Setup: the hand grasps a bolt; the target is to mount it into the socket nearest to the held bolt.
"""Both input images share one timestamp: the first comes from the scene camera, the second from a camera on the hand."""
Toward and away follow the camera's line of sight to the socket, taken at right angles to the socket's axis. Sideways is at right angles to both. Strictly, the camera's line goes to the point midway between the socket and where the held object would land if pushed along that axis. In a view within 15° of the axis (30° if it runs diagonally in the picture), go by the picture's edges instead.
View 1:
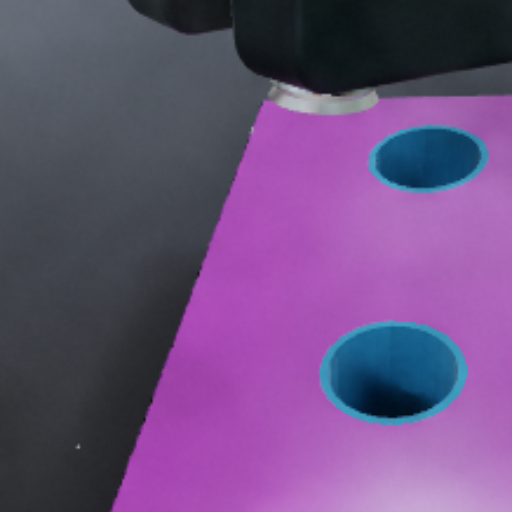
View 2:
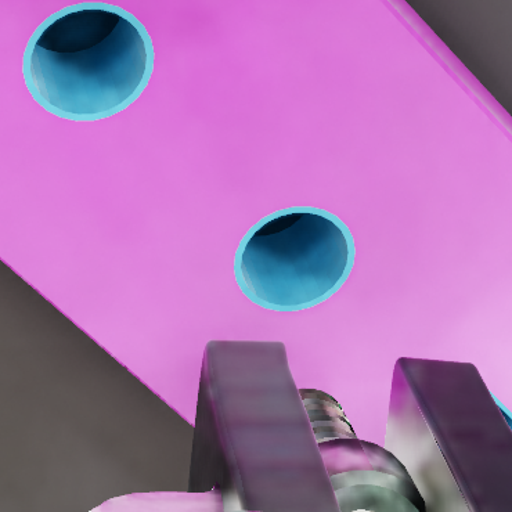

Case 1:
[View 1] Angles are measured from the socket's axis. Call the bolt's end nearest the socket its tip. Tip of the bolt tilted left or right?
Left
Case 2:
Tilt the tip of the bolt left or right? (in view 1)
Right
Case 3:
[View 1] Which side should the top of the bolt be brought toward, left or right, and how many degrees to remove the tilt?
Left, 8°
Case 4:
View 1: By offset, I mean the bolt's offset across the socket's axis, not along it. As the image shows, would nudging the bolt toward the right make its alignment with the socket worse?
No
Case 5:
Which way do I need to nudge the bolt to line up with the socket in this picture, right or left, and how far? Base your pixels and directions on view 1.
Right, 4.9 mm
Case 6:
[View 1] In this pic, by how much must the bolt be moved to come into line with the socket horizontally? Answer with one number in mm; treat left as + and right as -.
-4.9 mm
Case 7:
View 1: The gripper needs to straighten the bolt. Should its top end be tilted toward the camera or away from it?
toward
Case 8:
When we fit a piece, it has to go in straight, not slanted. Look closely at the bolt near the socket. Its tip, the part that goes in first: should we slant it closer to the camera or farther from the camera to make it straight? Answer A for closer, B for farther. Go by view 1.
B
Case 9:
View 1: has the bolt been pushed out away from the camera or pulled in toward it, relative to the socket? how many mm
pushed out away from the camera, 2.9 mm
